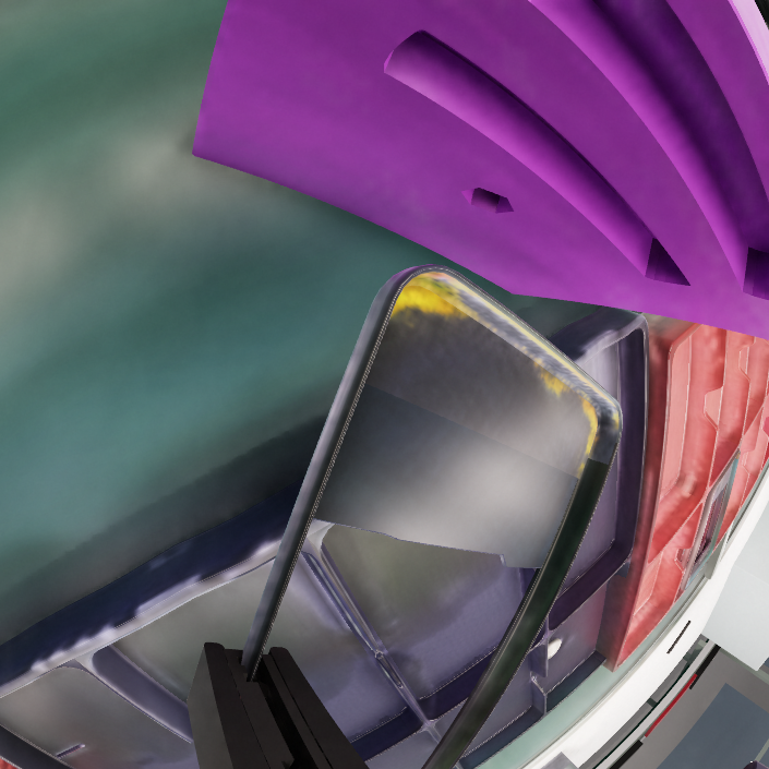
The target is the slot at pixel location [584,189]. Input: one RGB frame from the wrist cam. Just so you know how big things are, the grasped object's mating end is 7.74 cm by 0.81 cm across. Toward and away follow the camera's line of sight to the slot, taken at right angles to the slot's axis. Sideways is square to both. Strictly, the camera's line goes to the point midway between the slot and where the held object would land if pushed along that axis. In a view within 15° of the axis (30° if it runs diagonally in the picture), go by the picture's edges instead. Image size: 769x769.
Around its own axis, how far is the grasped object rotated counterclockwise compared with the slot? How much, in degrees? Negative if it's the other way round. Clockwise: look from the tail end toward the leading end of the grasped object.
0
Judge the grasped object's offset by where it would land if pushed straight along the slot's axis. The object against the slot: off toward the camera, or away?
away
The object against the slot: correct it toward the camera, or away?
toward the camera
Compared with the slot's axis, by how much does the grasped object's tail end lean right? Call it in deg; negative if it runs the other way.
1
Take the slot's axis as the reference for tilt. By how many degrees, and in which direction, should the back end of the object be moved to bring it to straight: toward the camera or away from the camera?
10°, away from the camera
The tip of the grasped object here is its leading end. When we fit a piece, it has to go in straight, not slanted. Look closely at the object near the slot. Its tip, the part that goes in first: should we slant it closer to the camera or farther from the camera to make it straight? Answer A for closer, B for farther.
A
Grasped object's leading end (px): (544, 346)
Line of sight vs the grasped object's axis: 73°
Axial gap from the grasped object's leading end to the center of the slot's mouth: 28 mm
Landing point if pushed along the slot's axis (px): (578, 223)
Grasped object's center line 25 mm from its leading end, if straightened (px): (504, 460)
